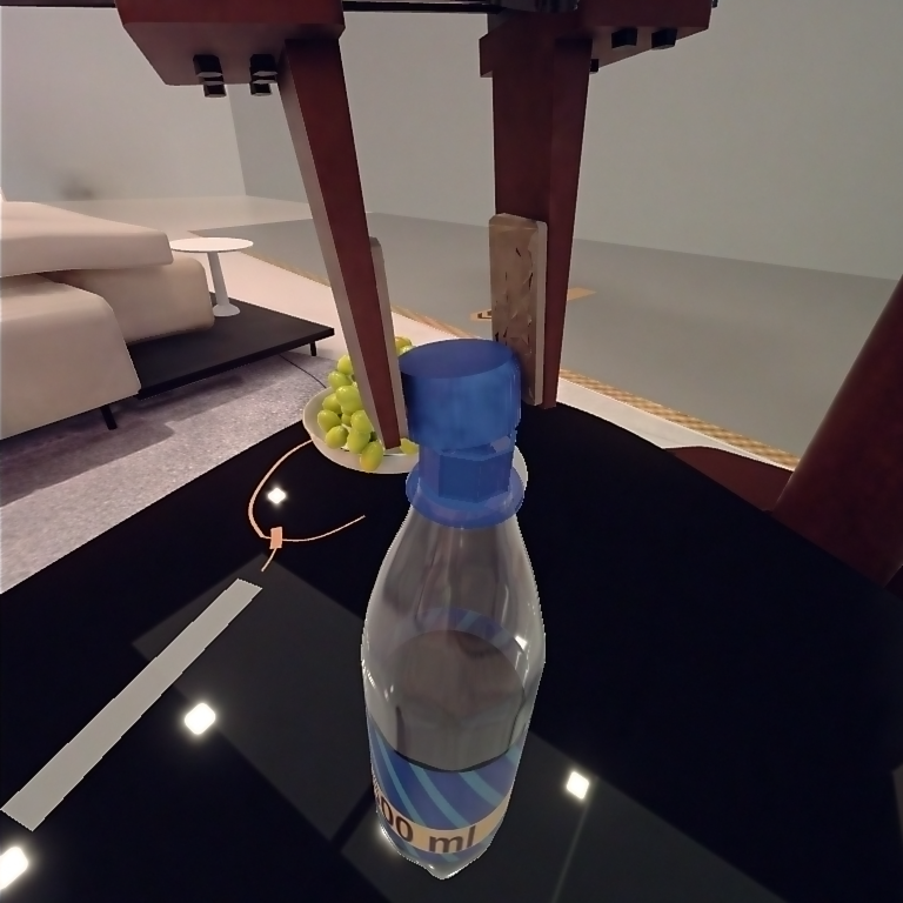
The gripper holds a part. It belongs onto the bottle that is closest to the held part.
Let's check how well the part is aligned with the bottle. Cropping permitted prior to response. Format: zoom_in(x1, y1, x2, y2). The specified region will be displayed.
zoom_in(330, 340, 540, 550)
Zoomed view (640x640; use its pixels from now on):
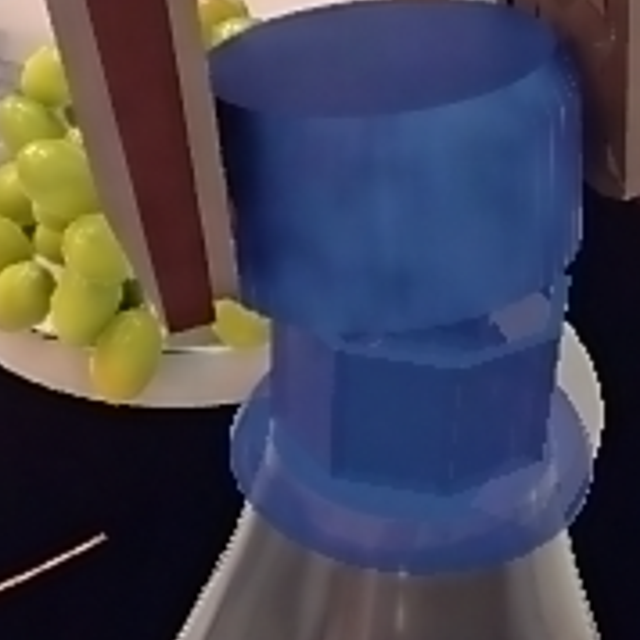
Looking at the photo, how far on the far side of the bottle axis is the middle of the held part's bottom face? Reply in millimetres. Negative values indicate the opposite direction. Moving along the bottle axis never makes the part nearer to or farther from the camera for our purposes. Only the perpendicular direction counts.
+0.9
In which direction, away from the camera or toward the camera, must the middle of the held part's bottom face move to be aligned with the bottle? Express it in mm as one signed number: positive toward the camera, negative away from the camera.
+0.9
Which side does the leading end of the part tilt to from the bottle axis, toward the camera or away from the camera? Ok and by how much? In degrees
toward, 2 degrees
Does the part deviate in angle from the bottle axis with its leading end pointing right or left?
right
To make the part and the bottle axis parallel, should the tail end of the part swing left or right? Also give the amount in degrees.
right, 8 degrees
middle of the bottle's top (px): (424, 285)
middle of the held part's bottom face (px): (393, 239)
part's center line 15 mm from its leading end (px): (377, 63)
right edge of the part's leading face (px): (582, 228)
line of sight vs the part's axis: 64 degrees
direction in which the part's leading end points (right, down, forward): [0.09, 0.86, 0.50]
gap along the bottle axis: 3.6 mm
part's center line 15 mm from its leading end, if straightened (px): (404, 65)
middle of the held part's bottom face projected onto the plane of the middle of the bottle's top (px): (391, 277)
